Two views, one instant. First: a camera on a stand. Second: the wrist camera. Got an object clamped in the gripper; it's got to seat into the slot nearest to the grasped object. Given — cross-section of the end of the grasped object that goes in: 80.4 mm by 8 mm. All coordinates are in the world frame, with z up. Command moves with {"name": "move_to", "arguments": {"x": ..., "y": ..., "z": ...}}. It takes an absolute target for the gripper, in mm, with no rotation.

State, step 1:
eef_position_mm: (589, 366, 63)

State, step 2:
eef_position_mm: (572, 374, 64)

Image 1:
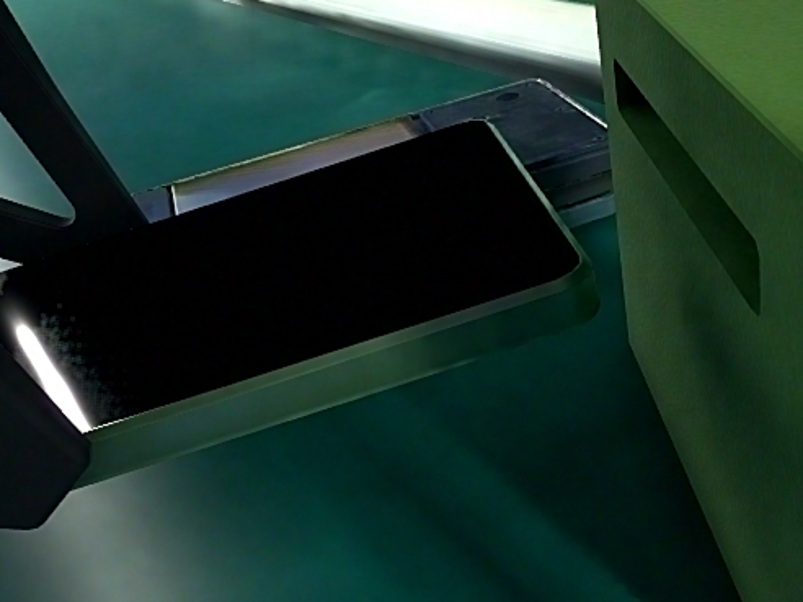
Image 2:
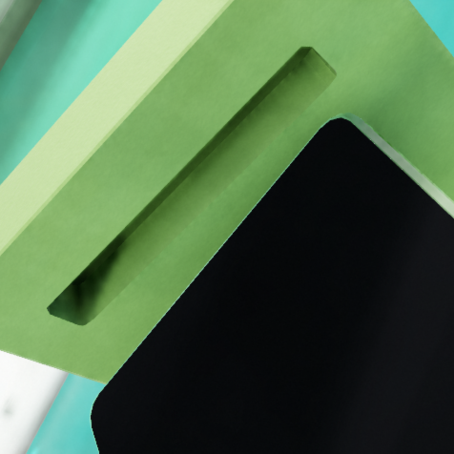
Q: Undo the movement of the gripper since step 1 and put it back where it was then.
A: {"name": "move_to", "arguments": {"x": 589, "y": 366, "z": 63}}
